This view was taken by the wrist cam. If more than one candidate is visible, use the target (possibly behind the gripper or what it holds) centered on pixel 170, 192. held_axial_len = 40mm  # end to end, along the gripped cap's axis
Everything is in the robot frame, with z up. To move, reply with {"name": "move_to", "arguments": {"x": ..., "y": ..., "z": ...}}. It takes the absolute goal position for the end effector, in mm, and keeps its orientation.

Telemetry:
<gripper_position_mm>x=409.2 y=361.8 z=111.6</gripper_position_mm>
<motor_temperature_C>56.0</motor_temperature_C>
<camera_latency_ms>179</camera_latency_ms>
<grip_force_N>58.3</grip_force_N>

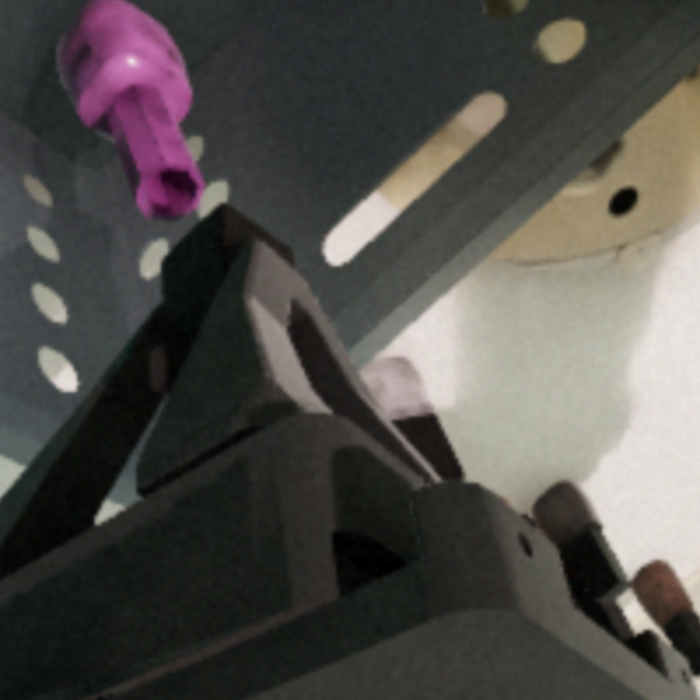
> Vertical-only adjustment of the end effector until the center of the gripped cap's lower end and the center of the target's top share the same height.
{"name": "move_to", "arguments": {"x": 409.2, "y": 361.8, "z": 91.4}}
